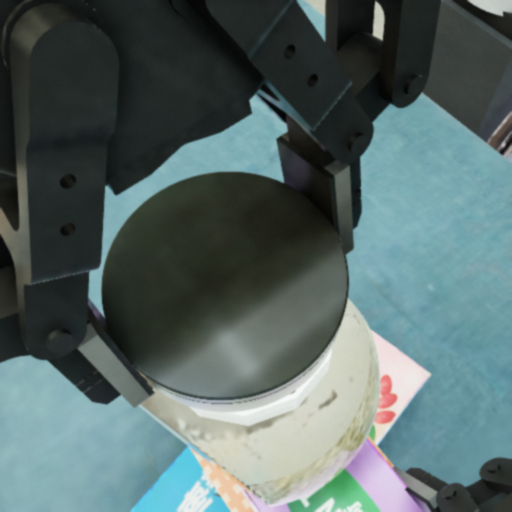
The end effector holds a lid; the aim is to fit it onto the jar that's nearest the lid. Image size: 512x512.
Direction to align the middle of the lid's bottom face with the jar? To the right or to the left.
Right
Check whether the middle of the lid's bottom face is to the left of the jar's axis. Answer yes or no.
Yes
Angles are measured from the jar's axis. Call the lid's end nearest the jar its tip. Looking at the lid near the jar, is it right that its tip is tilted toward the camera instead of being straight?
No
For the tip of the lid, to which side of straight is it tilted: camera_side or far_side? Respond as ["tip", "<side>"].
["tip", "far_side"]
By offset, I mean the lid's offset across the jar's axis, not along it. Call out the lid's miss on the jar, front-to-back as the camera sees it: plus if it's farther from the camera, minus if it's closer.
+3 mm
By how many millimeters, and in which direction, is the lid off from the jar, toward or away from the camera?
3 mm away from the camera
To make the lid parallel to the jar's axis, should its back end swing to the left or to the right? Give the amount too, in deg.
Left, 1 deg
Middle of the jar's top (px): (239, 316)
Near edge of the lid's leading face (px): (255, 409)
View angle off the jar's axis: 23 deg
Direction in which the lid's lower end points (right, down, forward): [0.03, 0.43, 0.90]
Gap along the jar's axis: 8 mm
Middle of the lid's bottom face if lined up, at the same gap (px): (237, 305)
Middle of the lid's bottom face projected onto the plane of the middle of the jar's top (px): (231, 307)
